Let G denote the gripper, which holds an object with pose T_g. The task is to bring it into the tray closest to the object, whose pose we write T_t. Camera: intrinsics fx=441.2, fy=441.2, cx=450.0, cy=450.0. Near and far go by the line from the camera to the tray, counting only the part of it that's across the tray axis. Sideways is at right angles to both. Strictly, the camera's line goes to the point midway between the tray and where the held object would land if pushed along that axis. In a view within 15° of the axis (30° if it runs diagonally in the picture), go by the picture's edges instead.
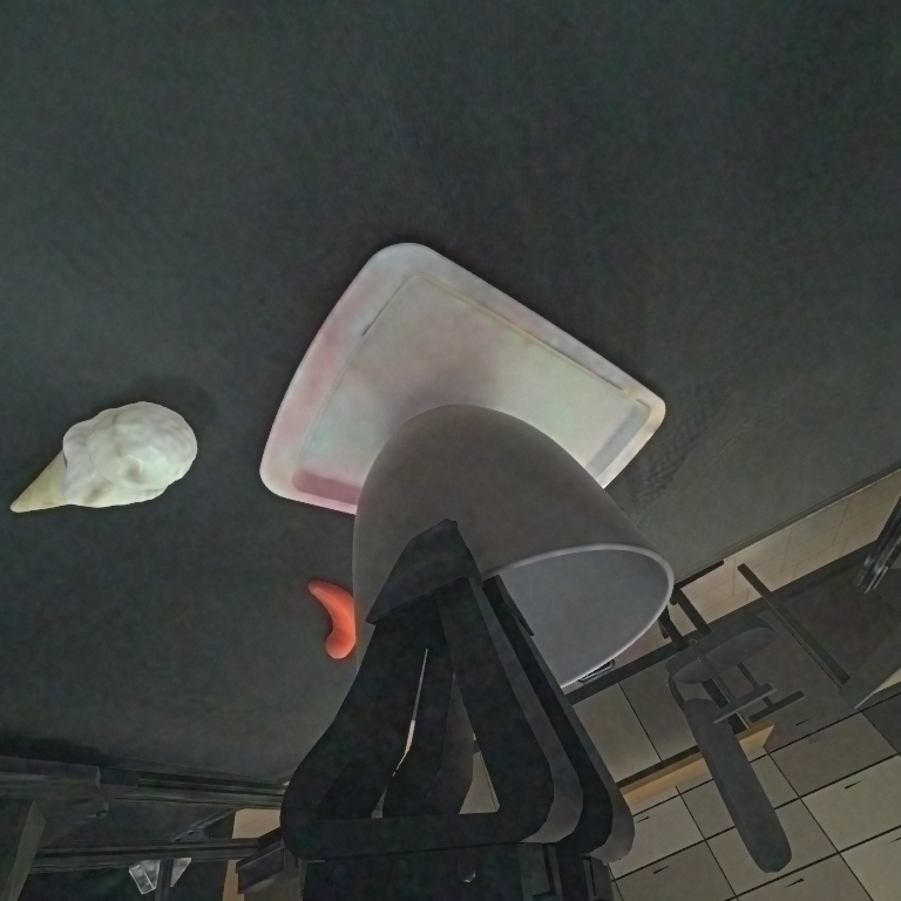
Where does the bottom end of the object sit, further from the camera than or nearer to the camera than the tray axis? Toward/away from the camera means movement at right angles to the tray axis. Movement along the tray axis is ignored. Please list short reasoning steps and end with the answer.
Leading end at [446, 460], tray at [488, 446]
Gap along the axis ≈ 5.2 mm
Pushed straight in, it lands at [444, 454]
Its miss has a component of 12.2 px nearer to the camera
Scale that way ≈ 1.23 px/mm
Offset = 12.2 / 1.23 = 9.9 mm
=> Nearer
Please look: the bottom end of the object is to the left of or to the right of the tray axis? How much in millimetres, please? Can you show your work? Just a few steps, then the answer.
Leading end at [446, 460], tray at [488, 446]
Gap along the axis ≈ 5.2 mm
Pushed straight in, it lands at [444, 454]
Its miss has a component of 43.0 px to the left
Scale that way ≈ 1.74 px/mm
Offset = 43.0 / 1.74 = 24.7 mm
=> 24.7 mm left
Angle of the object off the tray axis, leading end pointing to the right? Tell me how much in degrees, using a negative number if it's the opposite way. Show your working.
Leading end at [446, 460]
50 mm back along its center line: [474, 528]
If it were straight, that would be at [475, 528]
The difference has a component of 1.6 px to the left
At about 2.09 px/mm, that's 1.6 / 2.09 = 0.8 mm
Its tail end leans asin(0.8 / 50) = 1° that way, so its leading end points to the right
=> +1
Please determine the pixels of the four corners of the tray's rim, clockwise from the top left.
[404, 256], [660, 413], [530, 543], [276, 486]
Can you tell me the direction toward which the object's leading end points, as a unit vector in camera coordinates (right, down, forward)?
[-0.27, -0.64, 0.72]
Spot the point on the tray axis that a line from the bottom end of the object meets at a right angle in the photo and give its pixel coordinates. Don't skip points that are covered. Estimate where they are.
[491, 451]
